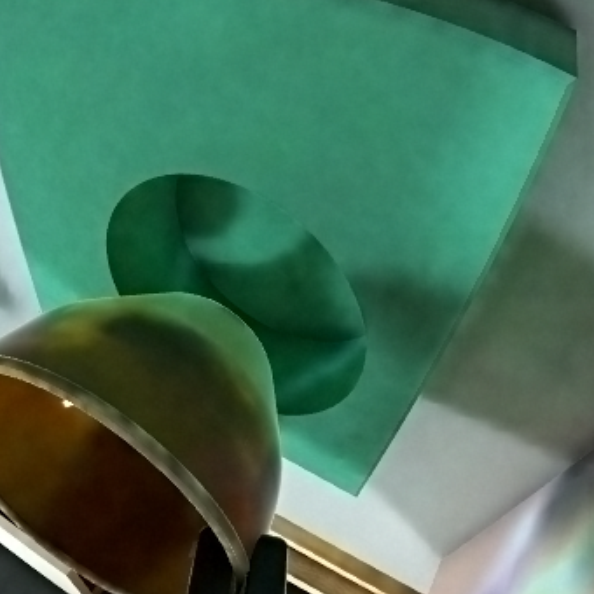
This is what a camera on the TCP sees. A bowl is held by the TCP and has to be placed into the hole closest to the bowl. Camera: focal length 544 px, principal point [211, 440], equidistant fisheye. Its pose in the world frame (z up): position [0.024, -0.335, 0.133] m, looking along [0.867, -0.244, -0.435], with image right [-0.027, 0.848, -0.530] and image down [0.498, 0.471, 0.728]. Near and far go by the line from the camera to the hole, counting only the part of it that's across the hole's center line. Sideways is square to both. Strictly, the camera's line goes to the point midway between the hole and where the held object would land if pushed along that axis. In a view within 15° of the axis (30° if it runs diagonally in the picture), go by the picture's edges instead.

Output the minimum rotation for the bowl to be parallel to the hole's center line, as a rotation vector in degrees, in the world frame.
[3, 8, 0]
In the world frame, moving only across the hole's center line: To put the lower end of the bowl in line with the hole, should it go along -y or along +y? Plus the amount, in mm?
2.9 mm +y
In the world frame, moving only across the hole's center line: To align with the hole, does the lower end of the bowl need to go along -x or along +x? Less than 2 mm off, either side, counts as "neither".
-x
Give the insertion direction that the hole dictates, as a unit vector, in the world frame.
[0.00, 0.00, -1.00]
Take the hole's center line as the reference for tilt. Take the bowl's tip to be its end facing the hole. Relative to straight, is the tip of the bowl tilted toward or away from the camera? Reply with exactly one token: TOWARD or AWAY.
AWAY
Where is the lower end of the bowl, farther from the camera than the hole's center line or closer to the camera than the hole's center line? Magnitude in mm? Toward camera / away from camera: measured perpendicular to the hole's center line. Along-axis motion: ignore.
15.3 mm farther
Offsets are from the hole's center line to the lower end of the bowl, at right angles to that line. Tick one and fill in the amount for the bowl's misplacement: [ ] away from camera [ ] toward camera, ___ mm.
Away from camera, 15.3 mm
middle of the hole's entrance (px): [224, 309]
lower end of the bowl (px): [204, 356]
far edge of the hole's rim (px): [177, 367]
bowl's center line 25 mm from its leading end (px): [147, 423]
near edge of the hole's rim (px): [297, 220]
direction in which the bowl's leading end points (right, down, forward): [0.48, -0.67, 0.57]
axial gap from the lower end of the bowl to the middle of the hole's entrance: 3.2 mm
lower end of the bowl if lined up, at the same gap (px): [216, 317]
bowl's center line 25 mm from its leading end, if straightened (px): [143, 430]
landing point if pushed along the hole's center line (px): [211, 347]
